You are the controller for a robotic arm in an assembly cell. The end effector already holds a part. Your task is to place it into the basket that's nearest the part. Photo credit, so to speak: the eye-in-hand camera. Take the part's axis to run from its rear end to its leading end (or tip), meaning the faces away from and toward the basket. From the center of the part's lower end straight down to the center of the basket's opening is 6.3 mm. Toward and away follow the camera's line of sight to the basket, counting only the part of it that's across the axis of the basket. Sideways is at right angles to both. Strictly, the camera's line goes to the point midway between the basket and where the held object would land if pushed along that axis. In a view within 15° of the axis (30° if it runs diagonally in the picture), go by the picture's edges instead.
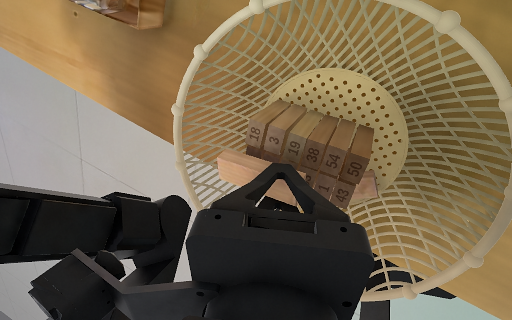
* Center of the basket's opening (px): (307, 177)
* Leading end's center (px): (263, 171)
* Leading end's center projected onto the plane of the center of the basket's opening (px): (266, 167)
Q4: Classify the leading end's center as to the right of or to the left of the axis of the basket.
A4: Left
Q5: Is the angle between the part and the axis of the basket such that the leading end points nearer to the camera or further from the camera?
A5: Nearer
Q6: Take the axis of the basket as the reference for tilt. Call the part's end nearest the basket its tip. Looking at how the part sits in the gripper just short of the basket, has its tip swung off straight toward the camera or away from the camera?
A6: Its tip has swung 10° toward the camera.
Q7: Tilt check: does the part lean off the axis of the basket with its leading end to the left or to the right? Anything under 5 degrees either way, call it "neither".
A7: neither
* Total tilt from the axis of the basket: 10 degrees
